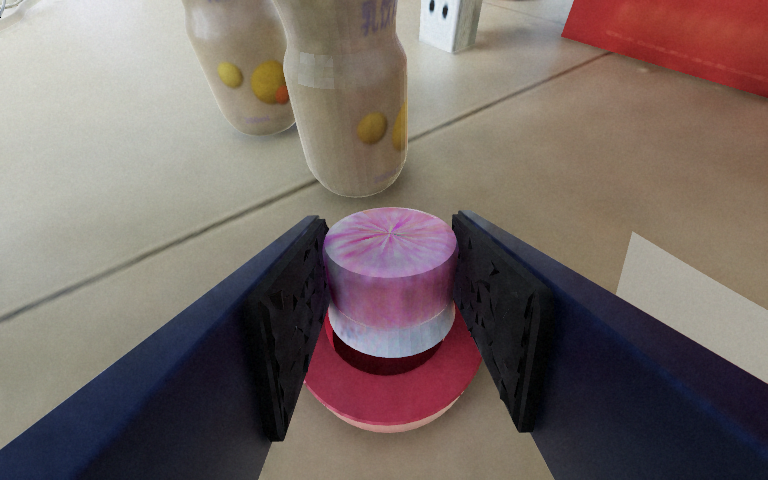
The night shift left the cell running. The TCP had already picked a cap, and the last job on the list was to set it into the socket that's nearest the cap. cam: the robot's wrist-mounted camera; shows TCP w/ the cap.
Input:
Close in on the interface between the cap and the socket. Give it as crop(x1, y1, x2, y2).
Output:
crop(240, 210, 510, 480)
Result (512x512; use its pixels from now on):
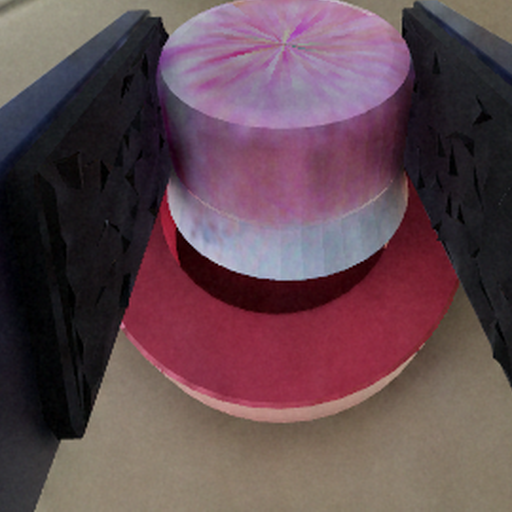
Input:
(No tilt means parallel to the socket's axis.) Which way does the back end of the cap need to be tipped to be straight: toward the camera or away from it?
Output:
The back end needs to be tipped toward the camera.
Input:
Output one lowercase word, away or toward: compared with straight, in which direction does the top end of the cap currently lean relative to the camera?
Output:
away
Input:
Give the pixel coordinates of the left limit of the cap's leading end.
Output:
[168, 181]
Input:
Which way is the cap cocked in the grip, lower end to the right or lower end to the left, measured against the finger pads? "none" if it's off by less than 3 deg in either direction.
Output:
none
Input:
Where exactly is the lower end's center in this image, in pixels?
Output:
[287, 176]
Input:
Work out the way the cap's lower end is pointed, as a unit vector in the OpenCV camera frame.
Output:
[0.02, 0.84, 0.54]
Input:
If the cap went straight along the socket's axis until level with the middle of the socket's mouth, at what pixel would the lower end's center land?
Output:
[288, 198]
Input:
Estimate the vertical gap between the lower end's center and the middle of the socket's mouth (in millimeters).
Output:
8.6 mm
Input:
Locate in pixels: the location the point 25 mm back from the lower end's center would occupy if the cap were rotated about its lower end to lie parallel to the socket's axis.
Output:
[283, 88]
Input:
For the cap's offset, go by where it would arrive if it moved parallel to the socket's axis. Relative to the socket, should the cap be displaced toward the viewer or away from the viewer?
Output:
Away from the viewer
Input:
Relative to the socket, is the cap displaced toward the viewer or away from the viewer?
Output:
Toward the viewer
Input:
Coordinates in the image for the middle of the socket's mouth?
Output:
[277, 188]
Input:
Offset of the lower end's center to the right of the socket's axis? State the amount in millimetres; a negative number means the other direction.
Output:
1.8
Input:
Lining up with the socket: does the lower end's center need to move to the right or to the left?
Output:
left
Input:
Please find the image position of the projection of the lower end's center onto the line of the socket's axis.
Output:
[275, 166]
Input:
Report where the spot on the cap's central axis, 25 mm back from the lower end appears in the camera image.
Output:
[285, 46]
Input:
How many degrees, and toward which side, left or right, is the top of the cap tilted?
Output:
2 degrees, right
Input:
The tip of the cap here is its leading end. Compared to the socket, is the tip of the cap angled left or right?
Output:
Left.
